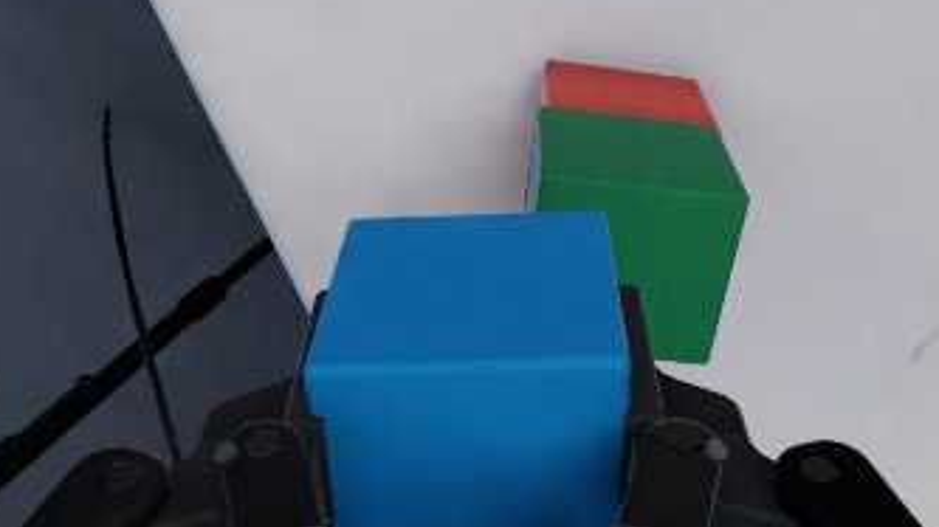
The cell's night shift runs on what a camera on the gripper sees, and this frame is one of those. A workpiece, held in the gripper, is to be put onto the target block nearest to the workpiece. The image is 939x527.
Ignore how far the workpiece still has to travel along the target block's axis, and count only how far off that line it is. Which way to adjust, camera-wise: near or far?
Far.
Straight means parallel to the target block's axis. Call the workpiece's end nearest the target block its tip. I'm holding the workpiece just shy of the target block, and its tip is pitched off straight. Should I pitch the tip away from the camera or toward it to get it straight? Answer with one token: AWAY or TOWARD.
AWAY
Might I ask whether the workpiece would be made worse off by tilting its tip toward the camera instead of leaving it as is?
Yes
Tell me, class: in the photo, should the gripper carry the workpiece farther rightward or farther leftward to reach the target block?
It should carry it farther rightward.
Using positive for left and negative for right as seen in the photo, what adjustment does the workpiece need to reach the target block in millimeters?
-33 mm
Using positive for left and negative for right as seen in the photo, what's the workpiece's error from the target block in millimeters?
+33 mm
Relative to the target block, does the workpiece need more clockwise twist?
Yes.
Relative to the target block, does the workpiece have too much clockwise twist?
No.
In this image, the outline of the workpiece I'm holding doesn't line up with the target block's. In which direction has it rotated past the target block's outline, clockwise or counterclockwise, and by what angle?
Counterclockwise, 9°.
